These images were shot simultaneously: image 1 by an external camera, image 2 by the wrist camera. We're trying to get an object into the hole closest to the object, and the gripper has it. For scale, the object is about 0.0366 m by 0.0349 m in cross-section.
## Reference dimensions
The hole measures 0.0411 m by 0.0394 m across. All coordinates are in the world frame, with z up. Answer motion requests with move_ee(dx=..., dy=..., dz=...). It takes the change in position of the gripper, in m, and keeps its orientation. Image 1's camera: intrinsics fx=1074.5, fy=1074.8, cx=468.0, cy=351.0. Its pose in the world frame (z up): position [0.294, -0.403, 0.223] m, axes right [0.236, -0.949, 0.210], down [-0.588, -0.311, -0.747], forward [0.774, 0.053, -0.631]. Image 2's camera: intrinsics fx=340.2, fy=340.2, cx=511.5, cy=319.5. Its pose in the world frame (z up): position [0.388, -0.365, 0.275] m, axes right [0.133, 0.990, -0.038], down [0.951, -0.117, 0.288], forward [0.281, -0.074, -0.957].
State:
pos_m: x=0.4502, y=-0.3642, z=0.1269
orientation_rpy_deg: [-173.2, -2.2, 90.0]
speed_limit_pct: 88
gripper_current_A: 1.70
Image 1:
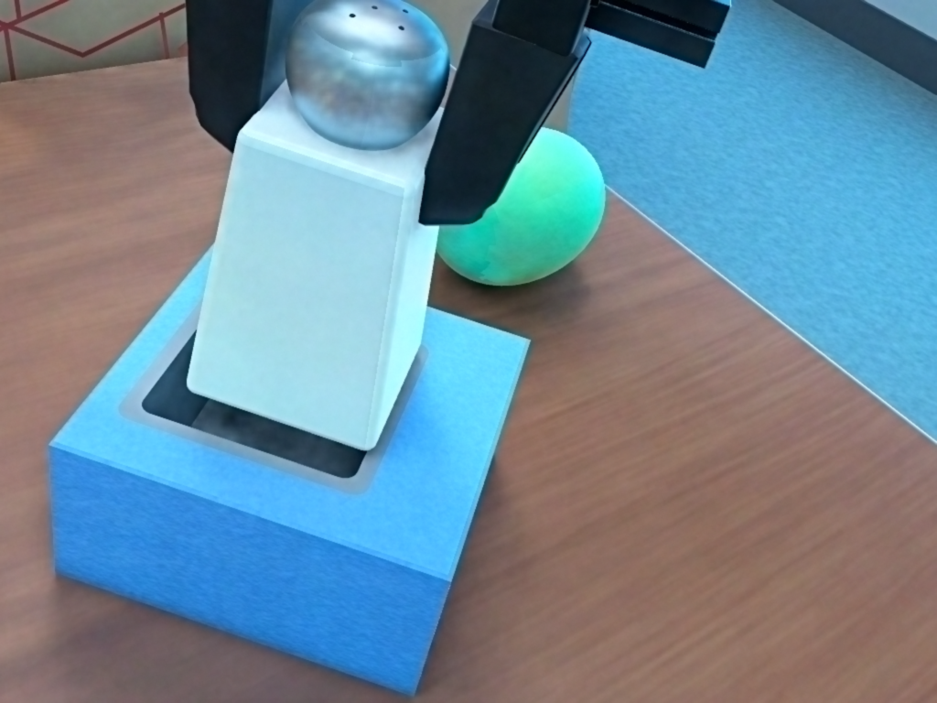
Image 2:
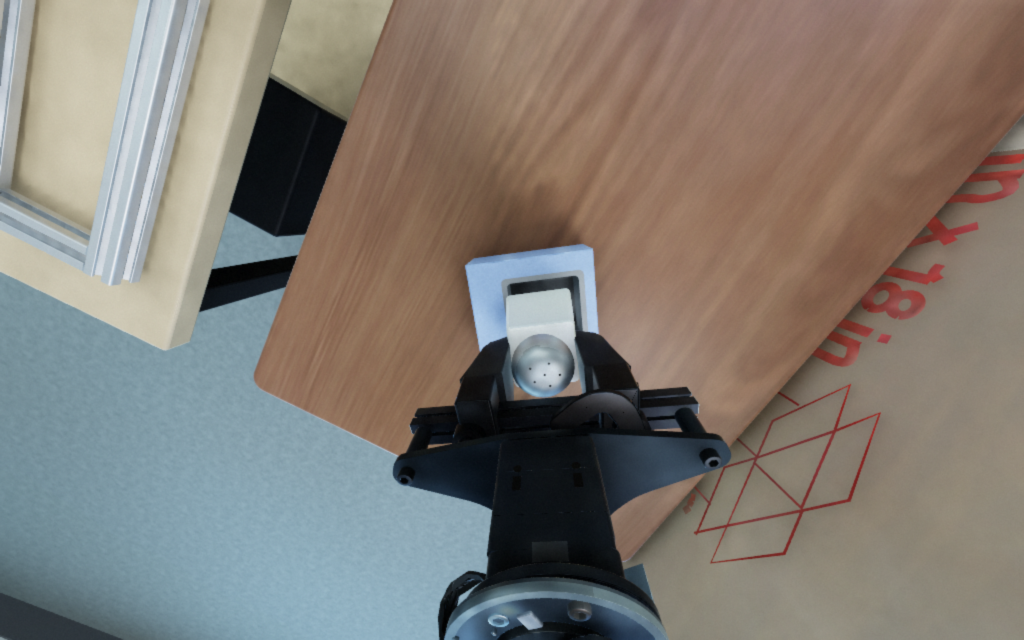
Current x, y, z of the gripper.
x=0.4502, y=-0.3642, z=0.1269
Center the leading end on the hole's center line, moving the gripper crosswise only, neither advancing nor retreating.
move_ee(dx=-0.0040, dy=0.0034, dz=0.0000)
